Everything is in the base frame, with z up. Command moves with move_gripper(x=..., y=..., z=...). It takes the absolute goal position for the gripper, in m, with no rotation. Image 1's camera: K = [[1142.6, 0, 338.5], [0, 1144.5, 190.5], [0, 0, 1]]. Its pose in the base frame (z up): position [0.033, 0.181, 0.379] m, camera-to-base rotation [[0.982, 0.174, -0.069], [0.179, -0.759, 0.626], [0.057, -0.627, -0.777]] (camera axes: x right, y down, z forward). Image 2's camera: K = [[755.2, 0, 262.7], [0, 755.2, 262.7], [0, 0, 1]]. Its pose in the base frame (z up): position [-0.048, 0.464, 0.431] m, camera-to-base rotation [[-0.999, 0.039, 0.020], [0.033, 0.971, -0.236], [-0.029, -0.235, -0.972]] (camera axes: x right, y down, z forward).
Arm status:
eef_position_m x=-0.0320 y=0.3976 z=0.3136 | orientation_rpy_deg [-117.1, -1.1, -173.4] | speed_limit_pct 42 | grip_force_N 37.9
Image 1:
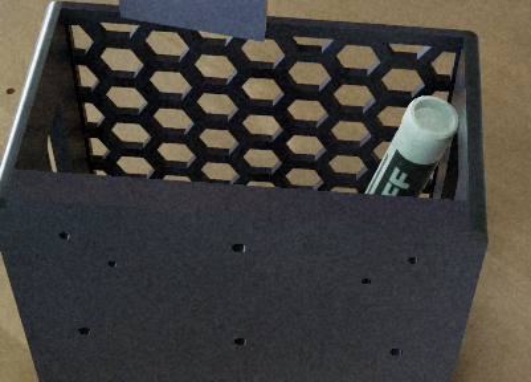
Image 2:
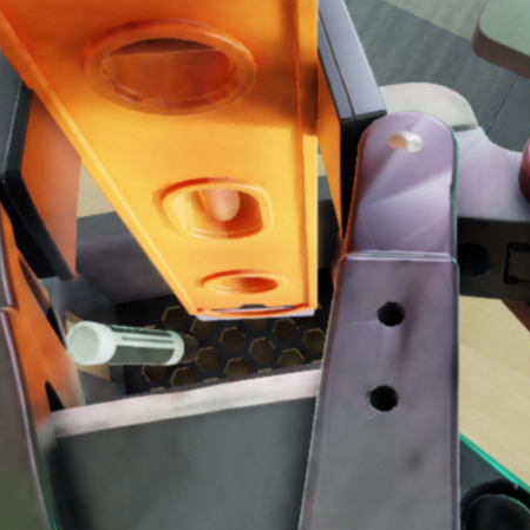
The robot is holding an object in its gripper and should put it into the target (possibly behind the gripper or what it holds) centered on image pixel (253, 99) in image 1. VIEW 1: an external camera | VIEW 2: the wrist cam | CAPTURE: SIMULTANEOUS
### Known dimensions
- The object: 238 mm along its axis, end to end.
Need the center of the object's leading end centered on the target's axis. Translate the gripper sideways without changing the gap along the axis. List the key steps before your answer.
Now at x=-0.0320 y=0.3976 z=0.3136
Move by x=0.0190 y=-0.0079 z=0.0000
x: -0.0320 + 0.0190 = -0.0130
y: 0.3976 - 0.0079 = 0.3897
z: 0.3136 + 0.0000 = 0.3136
=> move_gripper(x=-0.0130, y=0.3897, z=0.3136)

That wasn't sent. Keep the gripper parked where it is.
move_gripper(x=-0.0320, y=0.3976, z=0.3136)
